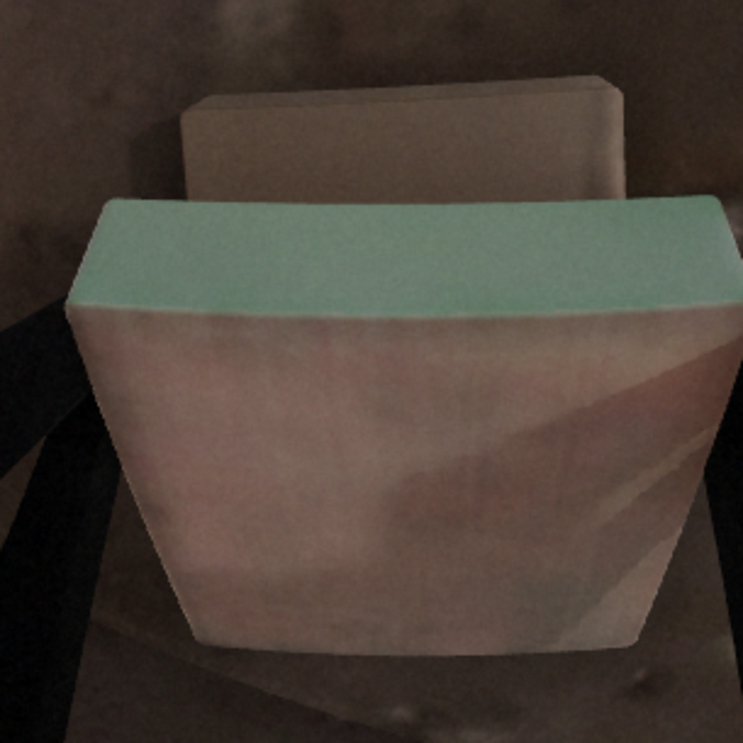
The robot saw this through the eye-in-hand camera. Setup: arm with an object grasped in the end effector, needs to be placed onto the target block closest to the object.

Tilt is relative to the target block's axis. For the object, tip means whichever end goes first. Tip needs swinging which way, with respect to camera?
Away from the camera.
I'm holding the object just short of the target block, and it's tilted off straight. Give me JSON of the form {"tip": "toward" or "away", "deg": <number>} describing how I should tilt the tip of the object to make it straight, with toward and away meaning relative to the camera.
{"tip": "away", "deg": 26}
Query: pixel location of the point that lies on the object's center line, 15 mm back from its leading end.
[413, 520]
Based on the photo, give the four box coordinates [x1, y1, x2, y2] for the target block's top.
[175, 83, 625, 561]
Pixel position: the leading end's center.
[414, 429]
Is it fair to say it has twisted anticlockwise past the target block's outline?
No
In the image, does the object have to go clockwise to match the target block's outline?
No.
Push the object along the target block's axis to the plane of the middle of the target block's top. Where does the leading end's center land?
[416, 356]
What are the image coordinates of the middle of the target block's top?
[413, 352]
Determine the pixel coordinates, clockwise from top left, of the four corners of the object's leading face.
[102, 194], [722, 191], [623, 560], [212, 559]
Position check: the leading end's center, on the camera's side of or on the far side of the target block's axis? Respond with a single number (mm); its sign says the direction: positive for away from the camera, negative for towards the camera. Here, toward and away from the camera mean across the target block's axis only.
1
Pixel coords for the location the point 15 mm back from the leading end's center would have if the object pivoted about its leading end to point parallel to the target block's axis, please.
[414, 483]
